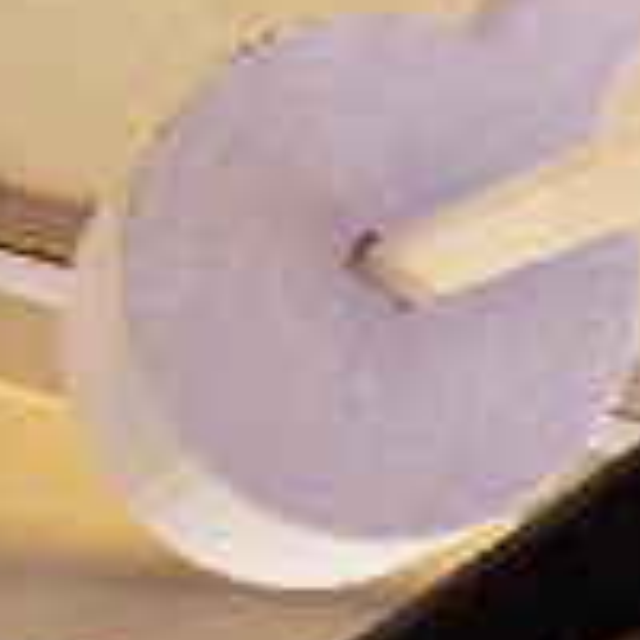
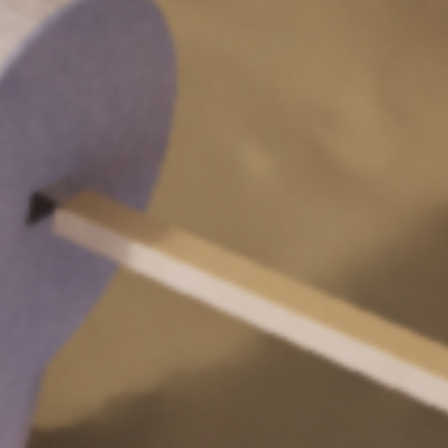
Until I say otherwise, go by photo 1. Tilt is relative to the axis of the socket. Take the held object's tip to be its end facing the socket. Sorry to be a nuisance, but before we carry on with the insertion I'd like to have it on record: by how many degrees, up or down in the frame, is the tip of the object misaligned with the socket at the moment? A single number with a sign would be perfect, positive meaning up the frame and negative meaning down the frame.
+5°

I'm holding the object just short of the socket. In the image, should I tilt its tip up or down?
Down
